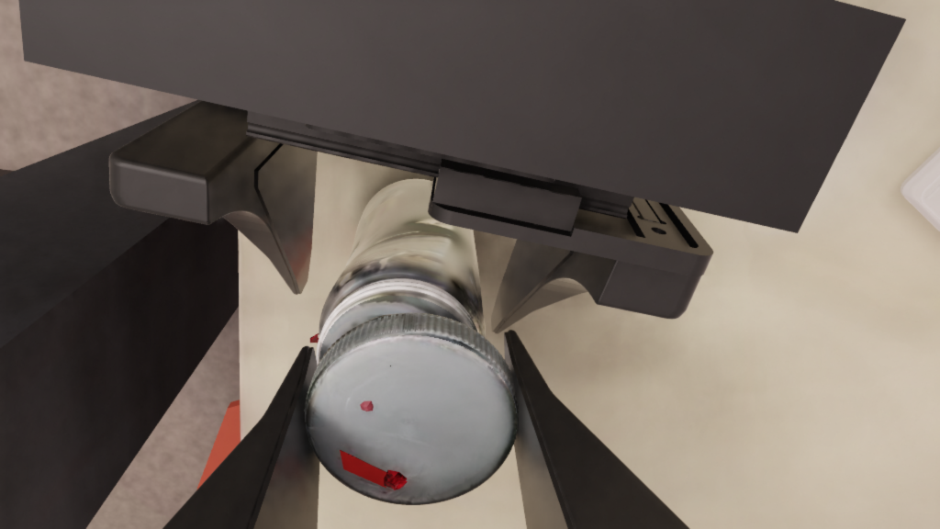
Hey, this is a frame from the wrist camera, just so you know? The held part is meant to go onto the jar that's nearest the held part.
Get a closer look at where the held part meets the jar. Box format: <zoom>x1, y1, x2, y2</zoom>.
<zoom>280, 219, 590, 529</zoom>
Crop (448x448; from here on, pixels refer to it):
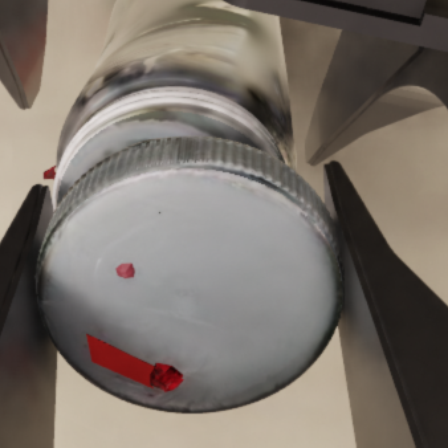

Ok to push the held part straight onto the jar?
Not yet. Move the held part 4.9 mm left. Then guide it straight on.

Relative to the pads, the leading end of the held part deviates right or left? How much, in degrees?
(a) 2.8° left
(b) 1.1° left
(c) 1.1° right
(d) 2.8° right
d

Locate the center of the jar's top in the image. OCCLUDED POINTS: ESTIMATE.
(172, 213)

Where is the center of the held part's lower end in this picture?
(193, 262)

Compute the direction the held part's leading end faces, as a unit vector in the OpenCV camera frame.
[-0.03, -0.41, 0.91]

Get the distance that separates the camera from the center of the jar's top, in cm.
17.9 cm

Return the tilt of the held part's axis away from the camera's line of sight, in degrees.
36.6

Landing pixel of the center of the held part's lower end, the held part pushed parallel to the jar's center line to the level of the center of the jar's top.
(197, 219)

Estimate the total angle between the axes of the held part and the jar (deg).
1.9
